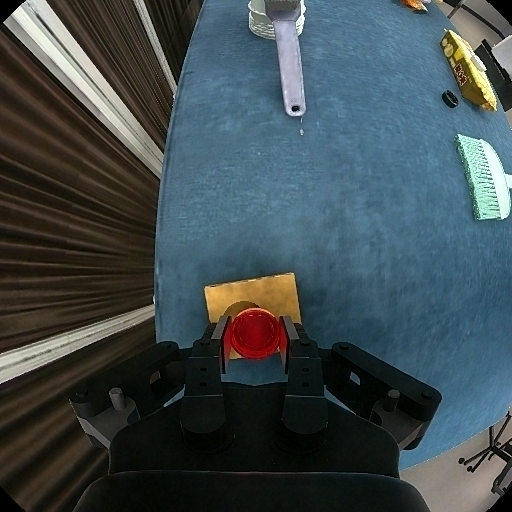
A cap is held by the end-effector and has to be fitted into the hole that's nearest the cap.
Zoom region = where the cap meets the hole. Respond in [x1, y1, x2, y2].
[200, 260, 330, 390]
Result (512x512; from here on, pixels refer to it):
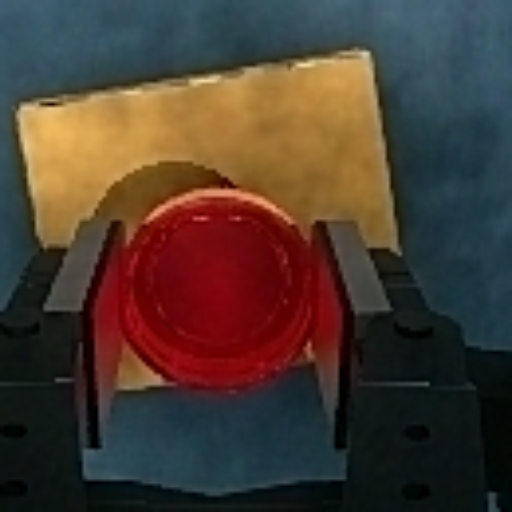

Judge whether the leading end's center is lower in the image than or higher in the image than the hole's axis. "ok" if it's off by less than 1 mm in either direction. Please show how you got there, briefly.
Leading end at [217, 277], hole at [175, 248]
Gap along the axis ≈ 30.2 mm
Pushed straight in, it lands at [217, 237]
Its miss has a component of 10.8 px up in the image
Scale that way ≈ 4.77 px/mm
Offset = 10.8 / 4.77 = 2.3 mm
So: Higher

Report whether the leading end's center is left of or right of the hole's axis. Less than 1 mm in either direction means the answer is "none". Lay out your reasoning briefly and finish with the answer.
Leading end at [217, 277], hole at [175, 248]
Gap along the axis ≈ 30.2 mm
Pushed straight in, it lands at [217, 237]
Its miss has a component of 42.7 px right
Scale that way ≈ 4.97 px/mm
Offset = 42.7 / 4.97 = 8.6 mm
So: Right

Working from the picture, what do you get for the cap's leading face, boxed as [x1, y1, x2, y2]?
[123, 186, 311, 364]

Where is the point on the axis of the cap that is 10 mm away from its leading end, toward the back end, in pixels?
[218, 294]

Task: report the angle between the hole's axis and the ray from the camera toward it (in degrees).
14
